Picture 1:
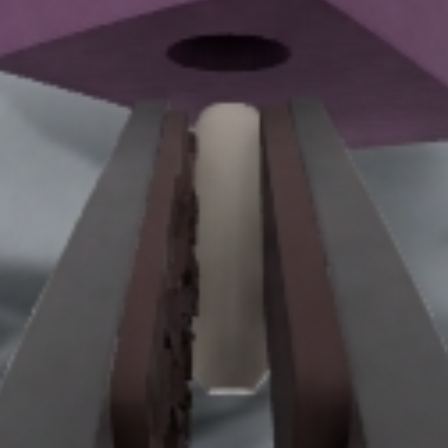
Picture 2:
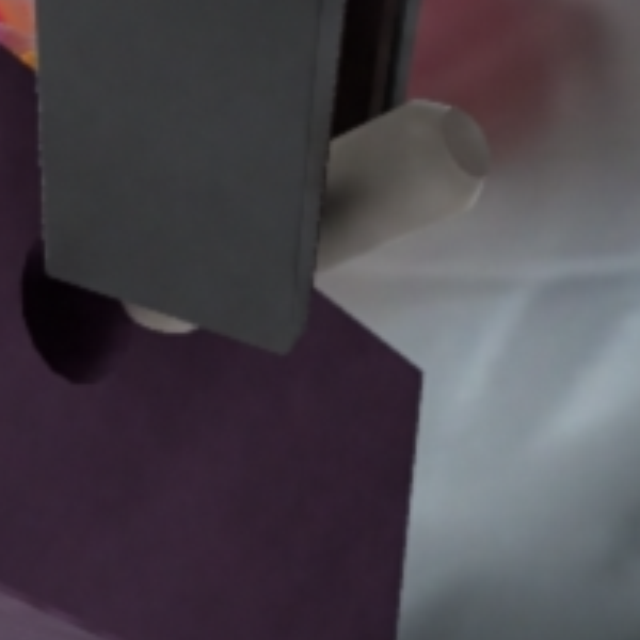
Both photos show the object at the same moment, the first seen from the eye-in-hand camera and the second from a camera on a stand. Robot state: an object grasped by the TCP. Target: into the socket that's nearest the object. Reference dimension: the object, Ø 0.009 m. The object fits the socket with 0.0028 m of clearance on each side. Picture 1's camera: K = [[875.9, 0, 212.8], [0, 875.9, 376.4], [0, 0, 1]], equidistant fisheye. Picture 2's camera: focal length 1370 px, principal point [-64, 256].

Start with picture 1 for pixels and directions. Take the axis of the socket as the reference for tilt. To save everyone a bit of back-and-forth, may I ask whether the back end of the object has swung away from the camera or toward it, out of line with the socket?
Toward
